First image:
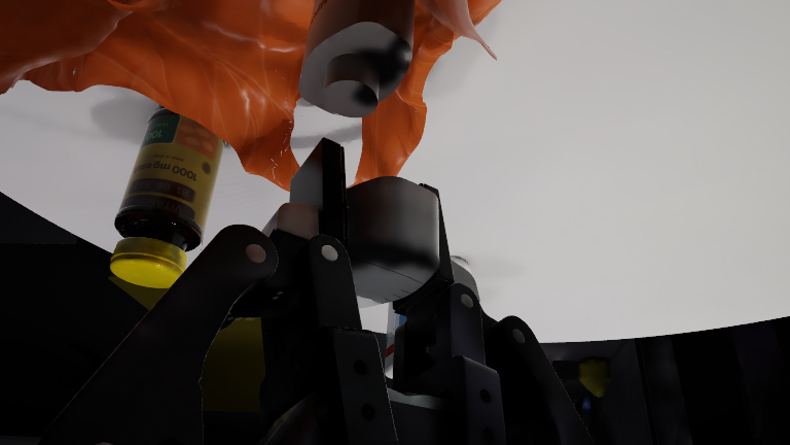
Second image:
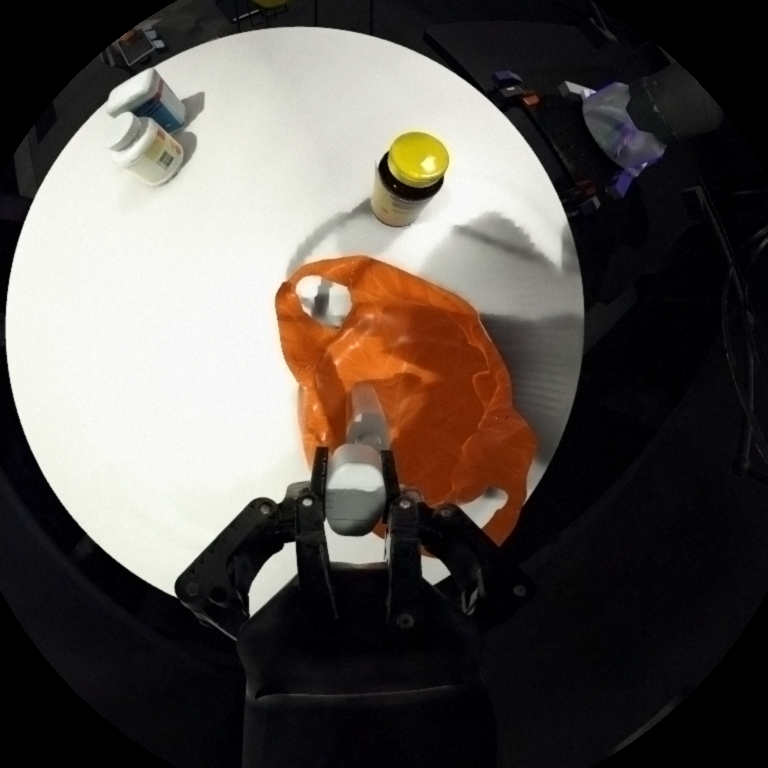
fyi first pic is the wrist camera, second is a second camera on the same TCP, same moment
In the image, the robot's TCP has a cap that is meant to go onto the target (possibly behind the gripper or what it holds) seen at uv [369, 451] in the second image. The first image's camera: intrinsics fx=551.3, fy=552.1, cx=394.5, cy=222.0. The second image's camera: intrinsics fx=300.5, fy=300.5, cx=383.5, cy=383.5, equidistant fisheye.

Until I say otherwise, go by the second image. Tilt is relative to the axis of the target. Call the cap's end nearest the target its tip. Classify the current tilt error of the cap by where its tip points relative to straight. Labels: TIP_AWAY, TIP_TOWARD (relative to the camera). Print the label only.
TIP_TOWARD
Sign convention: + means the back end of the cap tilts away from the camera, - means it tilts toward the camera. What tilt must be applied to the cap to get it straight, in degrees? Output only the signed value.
-2
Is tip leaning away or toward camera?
toward
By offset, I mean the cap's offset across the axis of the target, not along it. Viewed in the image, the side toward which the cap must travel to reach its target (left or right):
Right
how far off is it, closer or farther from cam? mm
closer, 2.5 mm
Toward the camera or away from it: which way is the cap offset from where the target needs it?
Toward
